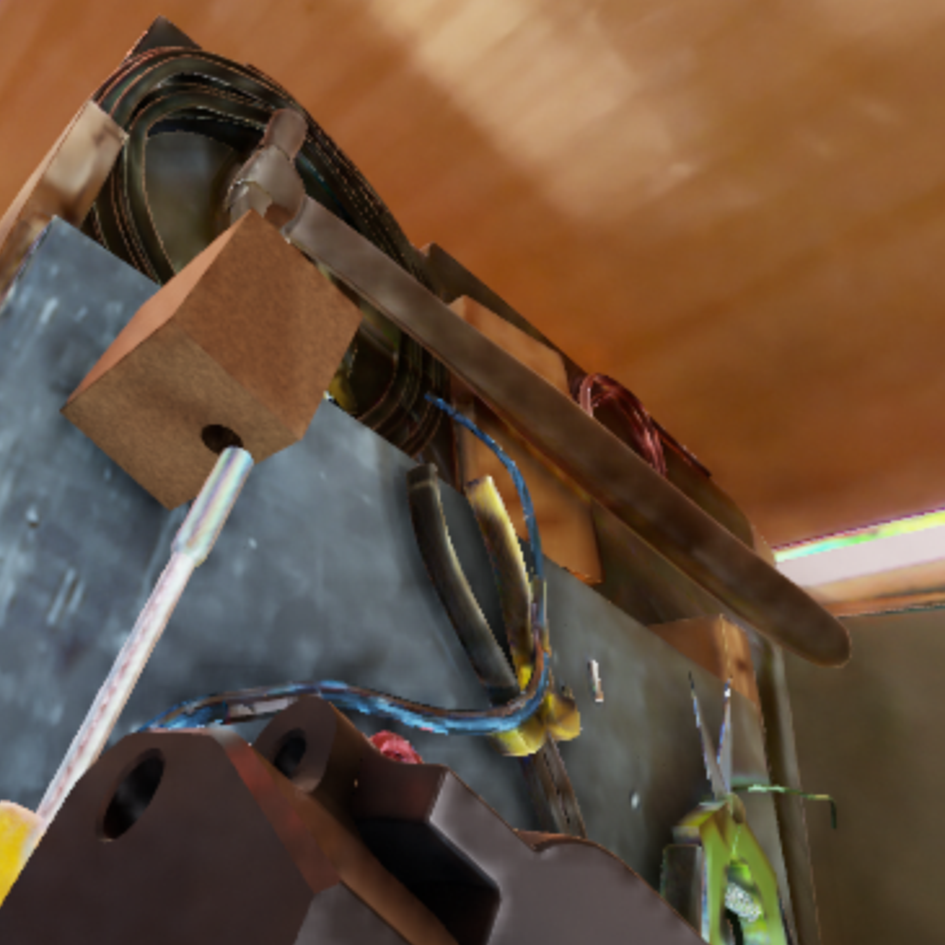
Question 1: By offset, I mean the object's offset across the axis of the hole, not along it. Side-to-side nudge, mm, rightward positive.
-6 mm
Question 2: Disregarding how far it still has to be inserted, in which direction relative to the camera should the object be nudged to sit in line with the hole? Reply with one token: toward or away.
away
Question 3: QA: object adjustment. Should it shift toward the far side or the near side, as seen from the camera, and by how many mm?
Far side, 7 mm
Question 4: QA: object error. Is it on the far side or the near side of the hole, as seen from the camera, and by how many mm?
Near side, 7 mm
